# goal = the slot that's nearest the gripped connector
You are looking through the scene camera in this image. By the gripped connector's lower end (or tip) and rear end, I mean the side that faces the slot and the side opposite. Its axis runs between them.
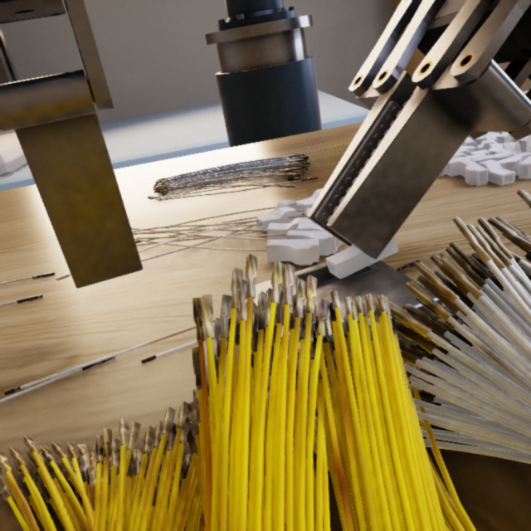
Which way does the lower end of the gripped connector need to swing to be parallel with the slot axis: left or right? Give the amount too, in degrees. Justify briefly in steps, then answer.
Lower end at (363, 262)
10 mm back along its center line: (357, 240)
If it were straight, that would be at (361, 239)
The difference has a component of 4.7 px left
At about 2.6 px/mm, that's 4.7 / 2.6 = 1.8 mm
Its rear end leans asin(1.8 / 10) = 10° that way, so its lower end points right
=> Left, 10 degrees
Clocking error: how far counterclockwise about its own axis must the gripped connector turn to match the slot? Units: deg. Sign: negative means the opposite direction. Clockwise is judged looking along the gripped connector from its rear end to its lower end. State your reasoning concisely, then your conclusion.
Across its lower end, its midline runs from (334, 276) to (392, 248)
Matched to the slot, that would run from (335, 276) to (391, 248)
So it's rolled about 2° clockwise
=> +2
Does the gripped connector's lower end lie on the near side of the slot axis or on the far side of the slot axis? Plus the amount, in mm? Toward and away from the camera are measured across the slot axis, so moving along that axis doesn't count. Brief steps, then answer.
Lower end at (363, 262), slot at (329, 274)
Gap along the axis ≈ 2.6 mm
Pushed straight in, it lands at (364, 268)
Its miss has a component of 2.7 px to the far side
Scale that way ≈ 1.13 px/mm
Offset = 2.7 / 1.13 = 2.4 mm
=> Far side, 2.4 mm
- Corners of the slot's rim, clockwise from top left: (287, 279), (354, 257), (372, 269), (302, 293)
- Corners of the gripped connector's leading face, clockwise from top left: (329, 272), (385, 245), (399, 251), (340, 279)
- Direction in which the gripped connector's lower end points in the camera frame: [0.33, 0.87, 0.36]
